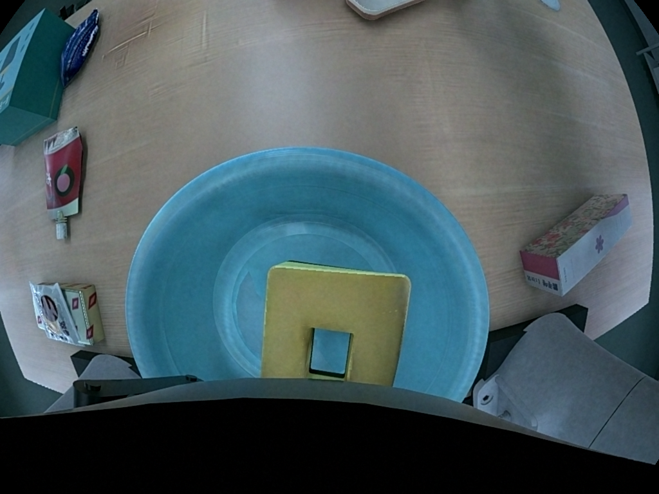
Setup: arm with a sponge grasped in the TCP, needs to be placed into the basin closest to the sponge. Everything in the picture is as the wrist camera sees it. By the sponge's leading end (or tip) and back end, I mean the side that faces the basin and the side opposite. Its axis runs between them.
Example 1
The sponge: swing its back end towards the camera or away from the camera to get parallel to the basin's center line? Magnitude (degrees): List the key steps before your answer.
If it were straight, the sponge would be seen about 28° from end-on
It's seen about 22° from end-on
Its back end leans 28 - 22 = 6° towards the camera, so its leading end points away from the camera
=> Away, 6°
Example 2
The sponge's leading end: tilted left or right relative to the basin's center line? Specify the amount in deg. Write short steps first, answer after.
Leading end at (330, 350)
20 mm back along its center line: (327, 364)
If it were straight, that would be at (331, 368)
The difference has a component of 4.5 px left
At about 1.97 px/mm, that's 4.5 / 1.97 = 2.3 mm
Its back end leans asin(2.3 / 20) = 7° that way, so its leading end points right
=> Right, 7°
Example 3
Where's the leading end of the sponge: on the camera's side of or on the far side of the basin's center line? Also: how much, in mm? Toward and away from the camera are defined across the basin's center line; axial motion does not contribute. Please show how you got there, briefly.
Leading end at (330, 350), basin at (300, 354)
Gap along the axis ≈ 10.1 mm
Pushed straight in, it lands at (330, 343)
Its miss has a component of 13.3 px towards the camera
Scale that way ≈ 1.4 px/mm
Offset = 13.3 / 1.4 = 9.5 mm
=> Camera's side, 9.5 mm
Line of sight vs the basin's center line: 29°
